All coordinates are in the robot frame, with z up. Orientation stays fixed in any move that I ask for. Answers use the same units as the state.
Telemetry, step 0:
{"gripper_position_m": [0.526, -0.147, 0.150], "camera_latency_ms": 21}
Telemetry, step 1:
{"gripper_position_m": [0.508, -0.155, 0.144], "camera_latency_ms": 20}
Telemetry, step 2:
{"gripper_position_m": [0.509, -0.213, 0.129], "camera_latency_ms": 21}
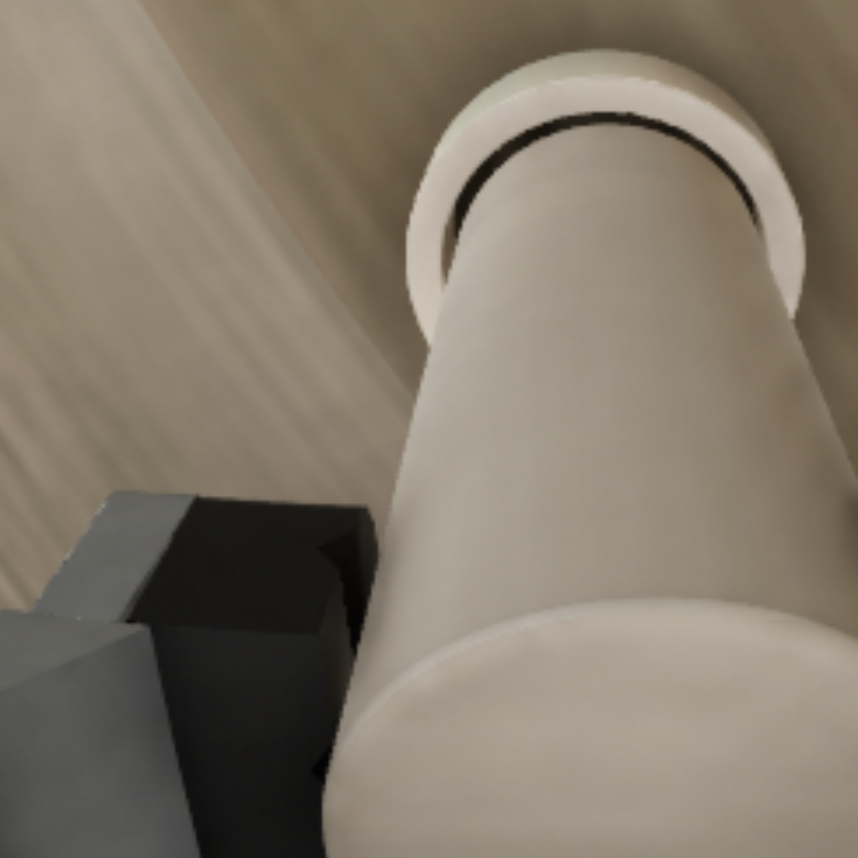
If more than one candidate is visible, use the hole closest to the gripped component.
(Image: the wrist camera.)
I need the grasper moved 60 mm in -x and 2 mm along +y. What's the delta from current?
[-0.060, 0.002, 0.000]

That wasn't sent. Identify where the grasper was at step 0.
[0.526, -0.147, 0.150]

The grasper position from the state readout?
[0.509, -0.213, 0.129]
